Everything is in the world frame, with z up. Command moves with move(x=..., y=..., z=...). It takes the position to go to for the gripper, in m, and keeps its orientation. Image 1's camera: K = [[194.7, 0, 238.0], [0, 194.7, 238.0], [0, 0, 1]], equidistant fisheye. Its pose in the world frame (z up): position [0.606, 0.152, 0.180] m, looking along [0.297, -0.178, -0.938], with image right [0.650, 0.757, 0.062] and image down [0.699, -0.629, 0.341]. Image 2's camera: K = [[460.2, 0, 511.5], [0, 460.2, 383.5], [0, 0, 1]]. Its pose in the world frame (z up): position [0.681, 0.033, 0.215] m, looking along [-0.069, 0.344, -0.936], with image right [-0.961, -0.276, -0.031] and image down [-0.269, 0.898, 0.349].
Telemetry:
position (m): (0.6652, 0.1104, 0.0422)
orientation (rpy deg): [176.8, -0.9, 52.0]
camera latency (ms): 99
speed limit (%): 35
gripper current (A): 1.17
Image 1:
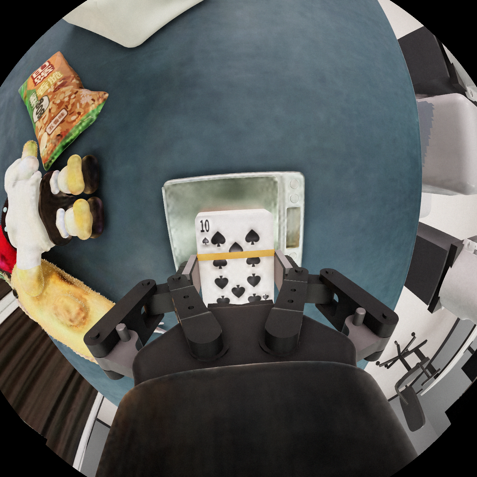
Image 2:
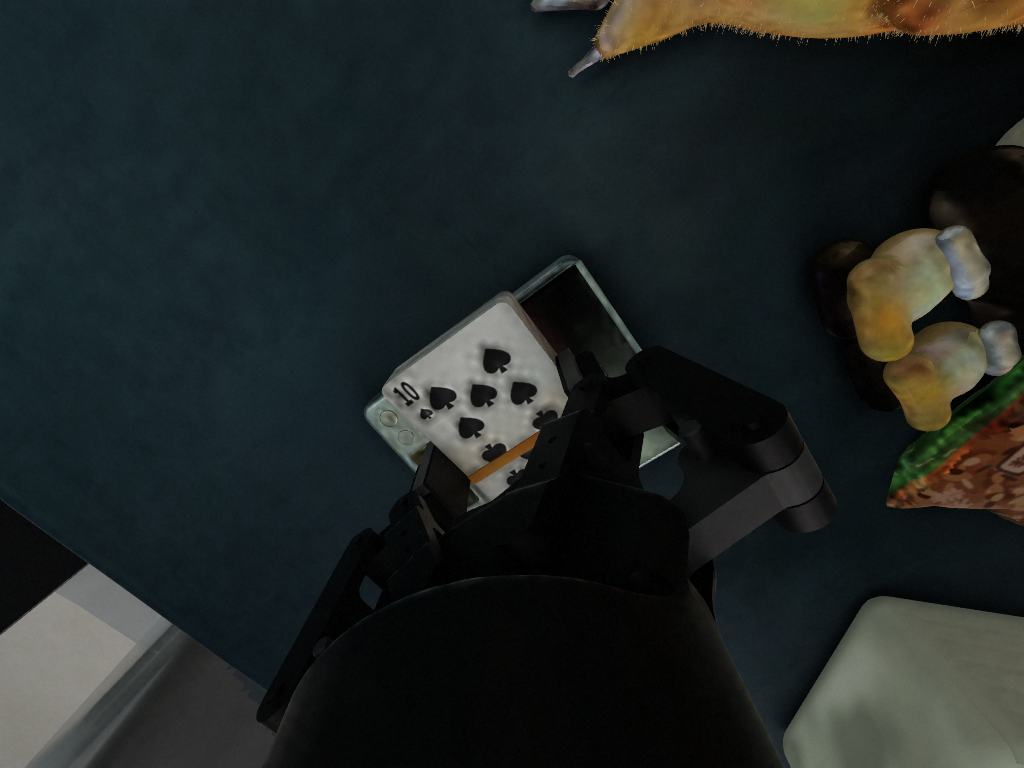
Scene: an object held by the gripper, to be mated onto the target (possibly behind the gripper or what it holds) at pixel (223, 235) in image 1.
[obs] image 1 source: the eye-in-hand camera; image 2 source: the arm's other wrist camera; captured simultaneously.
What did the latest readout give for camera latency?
99 ms

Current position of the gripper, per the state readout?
(0.6652, 0.1104, 0.0422)
